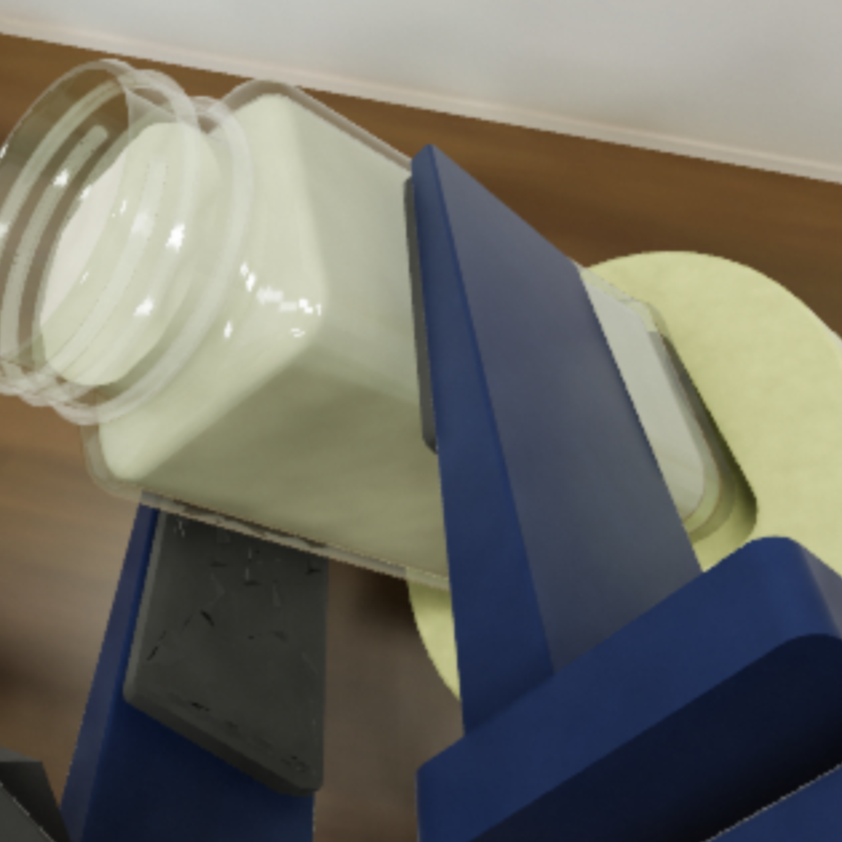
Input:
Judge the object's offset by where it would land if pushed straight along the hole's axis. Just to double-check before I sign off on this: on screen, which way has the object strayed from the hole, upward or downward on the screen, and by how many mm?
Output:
Upward, 3 mm
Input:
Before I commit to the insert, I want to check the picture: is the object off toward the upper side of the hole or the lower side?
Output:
It's off toward the upper side in the picture.
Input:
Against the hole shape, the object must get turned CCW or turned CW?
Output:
CCW
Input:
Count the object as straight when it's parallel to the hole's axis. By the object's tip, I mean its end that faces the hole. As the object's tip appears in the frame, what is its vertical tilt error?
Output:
Tip tilted up
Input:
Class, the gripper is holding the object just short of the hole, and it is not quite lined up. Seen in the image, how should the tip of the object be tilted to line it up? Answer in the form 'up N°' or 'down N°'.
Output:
down 4.3°
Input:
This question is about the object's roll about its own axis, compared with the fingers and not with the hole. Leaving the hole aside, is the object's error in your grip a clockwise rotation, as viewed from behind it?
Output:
Yes
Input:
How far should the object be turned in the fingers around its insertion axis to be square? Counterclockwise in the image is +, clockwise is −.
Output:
6.8°
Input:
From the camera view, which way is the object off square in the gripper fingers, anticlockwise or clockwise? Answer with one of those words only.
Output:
clockwise
